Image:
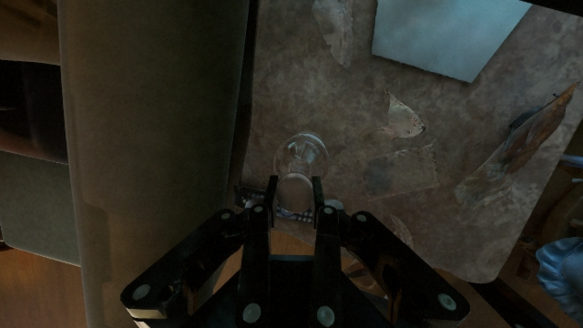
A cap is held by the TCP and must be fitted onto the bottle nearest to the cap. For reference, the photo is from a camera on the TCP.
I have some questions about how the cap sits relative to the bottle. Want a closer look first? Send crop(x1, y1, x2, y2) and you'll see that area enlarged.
crop(270, 130, 370, 230)
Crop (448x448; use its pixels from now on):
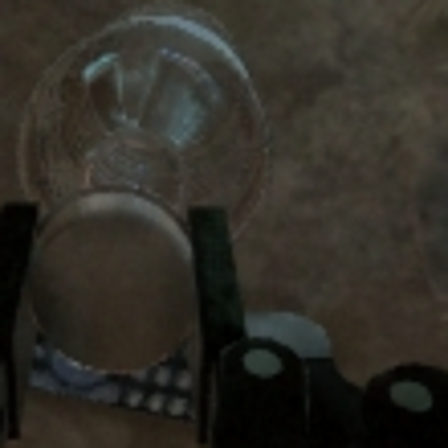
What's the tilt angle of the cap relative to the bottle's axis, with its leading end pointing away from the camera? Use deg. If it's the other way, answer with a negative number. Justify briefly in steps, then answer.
Leading end at [114, 265]
10 mm back along its center line: [109, 285]
If it were straight, that would be at [108, 286]
The difference has a component of 1.0 px nearer to the camera
At about 5.67 px/mm, that's 1.0 / 5.67 = 0.2 mm
Its rear end leans asin(0.2 / 10) = 1° that way, so its leading end points further from the camera
So: +1
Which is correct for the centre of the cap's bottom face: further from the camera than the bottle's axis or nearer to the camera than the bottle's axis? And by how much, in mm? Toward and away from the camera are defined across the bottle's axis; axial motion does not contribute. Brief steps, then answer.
Leading end at [114, 265], bottle at [131, 195]
Gap along the axis ≈ 31.1 mm
Pushed straight on, it lands at [126, 214]
Its miss has a component of 20.0 px further from the camera
Scale that way ≈ 4.58 px/mm
Offset = 20.0 / 4.58 = 4.4 mm
So: further, 4.4 mm
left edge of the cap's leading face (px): [31, 243]
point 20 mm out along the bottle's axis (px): [124, 223]
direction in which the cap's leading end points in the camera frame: [0.10, -0.20, 0.97]
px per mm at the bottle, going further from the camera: 4.6
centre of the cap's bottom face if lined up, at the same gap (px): [120, 242]
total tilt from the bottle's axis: 1 deg
